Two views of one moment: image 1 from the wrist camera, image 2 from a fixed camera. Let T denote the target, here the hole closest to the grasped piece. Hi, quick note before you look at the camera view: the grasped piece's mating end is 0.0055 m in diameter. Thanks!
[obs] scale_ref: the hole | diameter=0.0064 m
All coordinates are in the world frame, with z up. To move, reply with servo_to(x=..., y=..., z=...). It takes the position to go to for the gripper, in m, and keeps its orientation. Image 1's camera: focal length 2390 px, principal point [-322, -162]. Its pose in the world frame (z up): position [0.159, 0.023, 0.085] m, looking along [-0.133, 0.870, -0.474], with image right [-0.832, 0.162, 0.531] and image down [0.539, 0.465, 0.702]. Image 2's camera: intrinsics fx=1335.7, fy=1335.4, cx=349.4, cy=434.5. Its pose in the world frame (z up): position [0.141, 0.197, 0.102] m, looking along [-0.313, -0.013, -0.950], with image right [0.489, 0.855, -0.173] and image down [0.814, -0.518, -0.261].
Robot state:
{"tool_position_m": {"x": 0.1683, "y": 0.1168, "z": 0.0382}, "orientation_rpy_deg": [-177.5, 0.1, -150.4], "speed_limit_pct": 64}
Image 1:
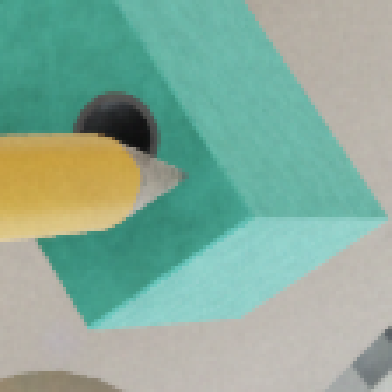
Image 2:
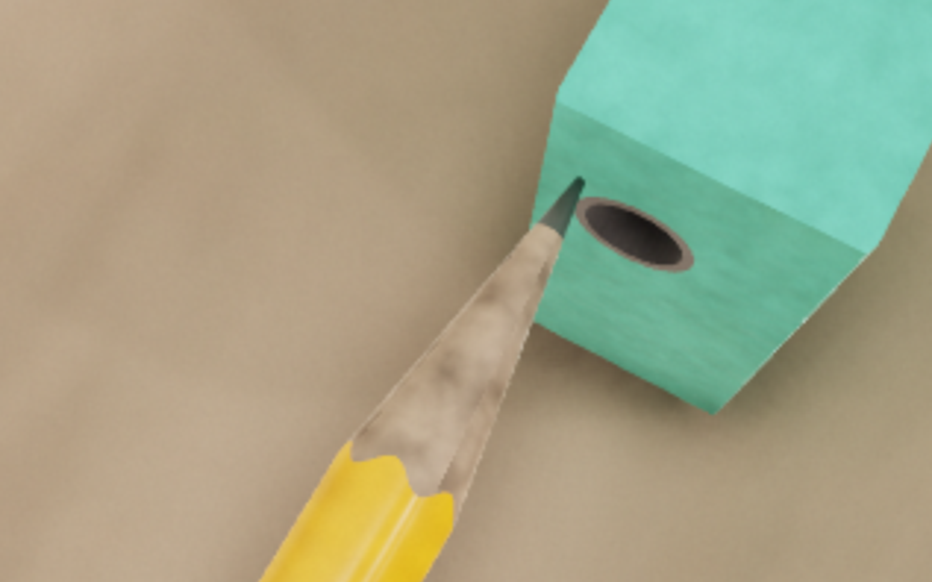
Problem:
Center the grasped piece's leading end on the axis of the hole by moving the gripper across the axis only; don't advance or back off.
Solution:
servo_to(x=0.1708, y=0.1182, z=0.0316)
